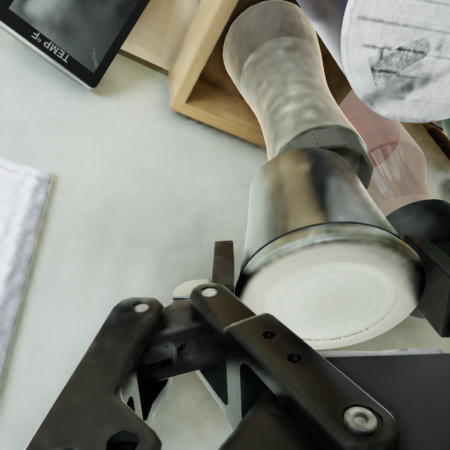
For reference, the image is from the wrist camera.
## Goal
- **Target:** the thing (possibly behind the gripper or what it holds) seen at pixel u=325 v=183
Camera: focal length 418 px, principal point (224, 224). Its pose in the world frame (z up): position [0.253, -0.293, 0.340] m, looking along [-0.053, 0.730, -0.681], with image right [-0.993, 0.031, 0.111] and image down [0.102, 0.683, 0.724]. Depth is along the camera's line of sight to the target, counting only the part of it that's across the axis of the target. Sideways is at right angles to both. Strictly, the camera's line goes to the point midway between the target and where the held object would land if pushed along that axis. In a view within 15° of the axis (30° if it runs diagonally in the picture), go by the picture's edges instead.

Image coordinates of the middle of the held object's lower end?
(302, 192)
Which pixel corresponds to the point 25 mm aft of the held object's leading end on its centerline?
(311, 231)
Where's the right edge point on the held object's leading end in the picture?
(355, 174)
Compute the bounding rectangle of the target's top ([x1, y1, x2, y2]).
[279, 144, 372, 216]
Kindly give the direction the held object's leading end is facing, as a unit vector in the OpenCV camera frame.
[-0.02, -0.69, 0.72]
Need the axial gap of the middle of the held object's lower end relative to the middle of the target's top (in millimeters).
5
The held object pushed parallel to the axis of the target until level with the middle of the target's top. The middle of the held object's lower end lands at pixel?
(299, 184)
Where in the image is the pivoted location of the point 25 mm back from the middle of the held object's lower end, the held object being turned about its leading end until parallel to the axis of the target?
(316, 233)
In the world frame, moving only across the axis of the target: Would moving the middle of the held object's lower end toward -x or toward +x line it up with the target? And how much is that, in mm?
12 mm -x
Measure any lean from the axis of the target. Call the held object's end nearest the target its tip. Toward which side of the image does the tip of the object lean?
Right
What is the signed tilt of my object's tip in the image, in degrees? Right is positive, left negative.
4°
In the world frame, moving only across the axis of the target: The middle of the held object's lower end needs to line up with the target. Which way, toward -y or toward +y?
+y
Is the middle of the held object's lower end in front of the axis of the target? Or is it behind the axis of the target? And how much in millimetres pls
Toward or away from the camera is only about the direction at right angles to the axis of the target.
6 mm in front
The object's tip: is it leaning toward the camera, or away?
away
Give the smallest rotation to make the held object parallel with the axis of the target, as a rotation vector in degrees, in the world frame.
[-3, -5, 0]
